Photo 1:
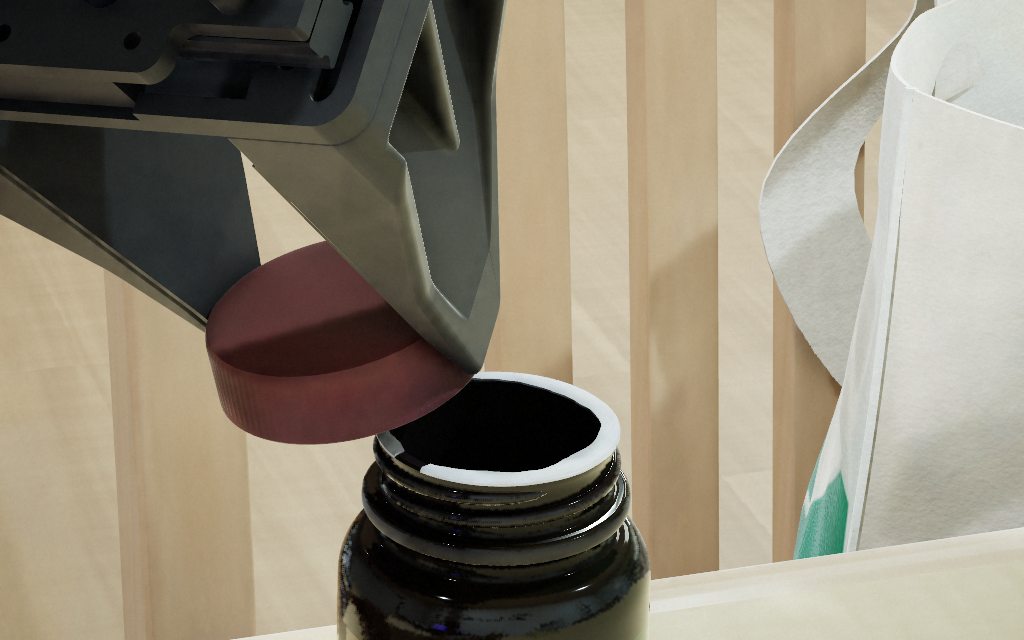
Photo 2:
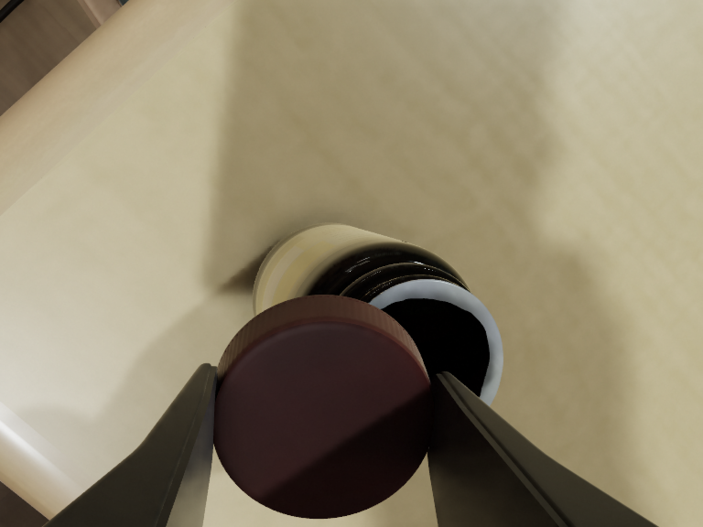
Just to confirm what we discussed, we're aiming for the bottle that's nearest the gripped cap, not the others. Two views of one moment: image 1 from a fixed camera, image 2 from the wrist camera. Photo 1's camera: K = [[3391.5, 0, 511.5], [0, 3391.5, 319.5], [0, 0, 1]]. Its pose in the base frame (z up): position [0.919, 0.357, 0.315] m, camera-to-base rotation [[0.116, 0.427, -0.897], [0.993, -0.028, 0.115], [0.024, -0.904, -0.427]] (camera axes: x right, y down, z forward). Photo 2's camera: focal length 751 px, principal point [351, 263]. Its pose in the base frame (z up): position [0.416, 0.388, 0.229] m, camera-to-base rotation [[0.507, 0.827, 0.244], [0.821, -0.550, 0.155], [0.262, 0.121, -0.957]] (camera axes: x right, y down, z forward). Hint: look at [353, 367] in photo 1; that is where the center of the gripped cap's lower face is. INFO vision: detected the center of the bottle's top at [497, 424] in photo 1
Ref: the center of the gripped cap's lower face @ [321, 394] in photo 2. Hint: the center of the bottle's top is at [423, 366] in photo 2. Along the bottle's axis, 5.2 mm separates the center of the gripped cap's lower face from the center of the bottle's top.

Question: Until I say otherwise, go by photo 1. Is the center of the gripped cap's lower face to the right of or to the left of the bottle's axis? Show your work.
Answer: Leading end at [353, 367], bottle at [497, 424]
Gap along the axis ≈ 5.2 mm
Pushed straight on, it lands at [353, 398]
Its miss has a component of 144.9 px to the left
Scale that way ≈ 6.76 px/mm
Offset = 144.9 / 6.76 = 21.4 mm
Final answer: left
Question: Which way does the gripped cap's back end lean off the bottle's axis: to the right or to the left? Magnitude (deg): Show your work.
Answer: Leading end at [353, 367]
10 mm back along its center line: [338, 310]
If it were straight, that would be at [353, 306]
The difference has a component of 15.4 px to the left
At about 6.81 px/mm, that's 15.4 / 6.81 = 2.3 mm
Its back end leans asin(2.3 / 10) = 13° that way, so its leading end points to the right
Final answer: 13° left
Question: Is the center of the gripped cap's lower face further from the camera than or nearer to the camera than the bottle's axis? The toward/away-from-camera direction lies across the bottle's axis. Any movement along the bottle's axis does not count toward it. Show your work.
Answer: Photo 1: leading end at [353, 367], bottle at [497, 424]
Photo 2: leading end at [321, 394], bottle at [423, 366]
Let g be the gap along the axis, d the offset away from photo 1's camera, and s the offset to the right in photo 1
s ≈ -21.4 mm
In photo 1 it looks 7.9 mm out along the axis: 0.89 g + 0.45 d + 0.01 s = 7.9
In photo 2 it looks -12.8 mm out along the axis: 0.43 g - 0.8 d + 0.41 s = -12.8
Solving: g = 5.2 mm, d = 7.8 mm
Final answer: further
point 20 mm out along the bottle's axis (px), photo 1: [500, 301]
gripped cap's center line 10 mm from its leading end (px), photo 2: [324, 420]
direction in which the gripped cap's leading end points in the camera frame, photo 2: [-0.10, -0.30, 0.95]
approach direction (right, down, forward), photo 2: [-0.26, -0.12, 0.96]
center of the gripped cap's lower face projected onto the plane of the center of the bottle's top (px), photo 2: [315, 386]
